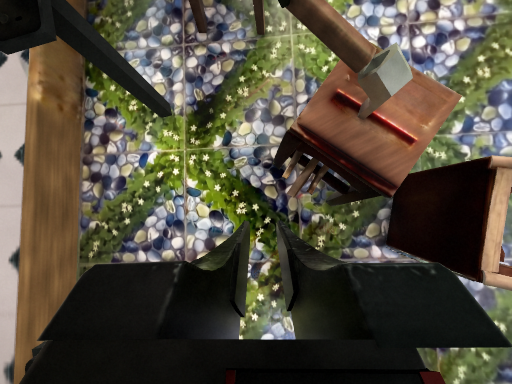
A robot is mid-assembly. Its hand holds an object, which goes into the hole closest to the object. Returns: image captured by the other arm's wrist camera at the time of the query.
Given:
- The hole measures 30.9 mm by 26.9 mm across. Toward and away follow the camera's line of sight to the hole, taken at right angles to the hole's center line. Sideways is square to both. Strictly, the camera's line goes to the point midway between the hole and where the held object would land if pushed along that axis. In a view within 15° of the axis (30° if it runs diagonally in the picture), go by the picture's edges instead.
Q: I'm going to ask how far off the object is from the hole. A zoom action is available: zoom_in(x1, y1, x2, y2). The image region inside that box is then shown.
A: zoom_in(290, 0, 410, 120)
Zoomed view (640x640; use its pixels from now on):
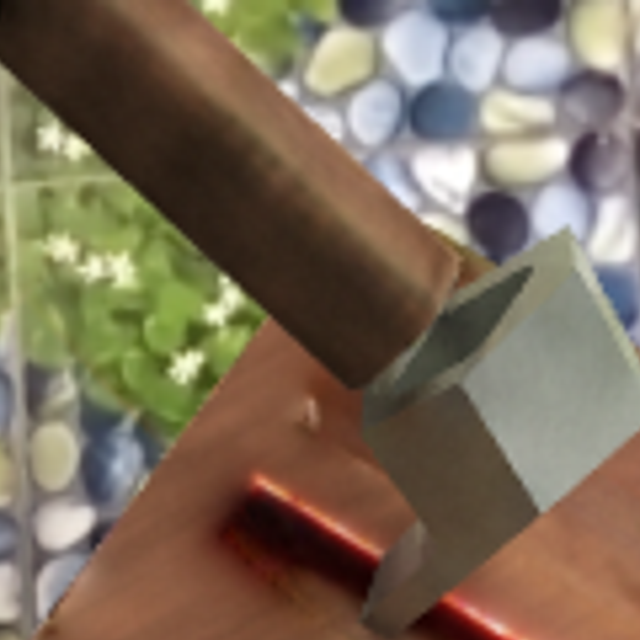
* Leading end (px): (411, 334)
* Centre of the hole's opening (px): (457, 334)
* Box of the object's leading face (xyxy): [356, 263, 469, 400]
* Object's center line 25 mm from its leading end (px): (344, 269)
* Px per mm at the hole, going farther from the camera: 1.3
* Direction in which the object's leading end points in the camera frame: [0.81, 0.57, 0.14]
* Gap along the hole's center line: 8.4 mm
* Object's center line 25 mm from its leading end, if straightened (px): (361, 255)
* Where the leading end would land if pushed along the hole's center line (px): (427, 359)

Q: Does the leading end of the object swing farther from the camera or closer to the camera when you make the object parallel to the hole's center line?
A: Farther

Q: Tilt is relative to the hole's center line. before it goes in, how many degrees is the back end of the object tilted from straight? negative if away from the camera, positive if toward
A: -9°

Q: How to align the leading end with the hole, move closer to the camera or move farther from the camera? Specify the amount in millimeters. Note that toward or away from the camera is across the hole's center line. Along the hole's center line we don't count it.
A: Unclear from this view: probably between 7.0 mm closer and 10.0 mm farther. A closer look or another angle would help.

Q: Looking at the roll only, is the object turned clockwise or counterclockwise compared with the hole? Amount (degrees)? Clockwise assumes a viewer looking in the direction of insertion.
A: 15 deg counterclockwise

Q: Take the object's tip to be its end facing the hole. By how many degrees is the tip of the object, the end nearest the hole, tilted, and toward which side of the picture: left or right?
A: 10° to the right

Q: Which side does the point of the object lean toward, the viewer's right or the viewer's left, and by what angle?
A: The viewer's right, 10°

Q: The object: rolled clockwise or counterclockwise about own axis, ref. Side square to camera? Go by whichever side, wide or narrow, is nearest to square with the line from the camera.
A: Clockwise
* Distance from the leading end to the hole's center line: 7.4 mm
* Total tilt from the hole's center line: 13 deg
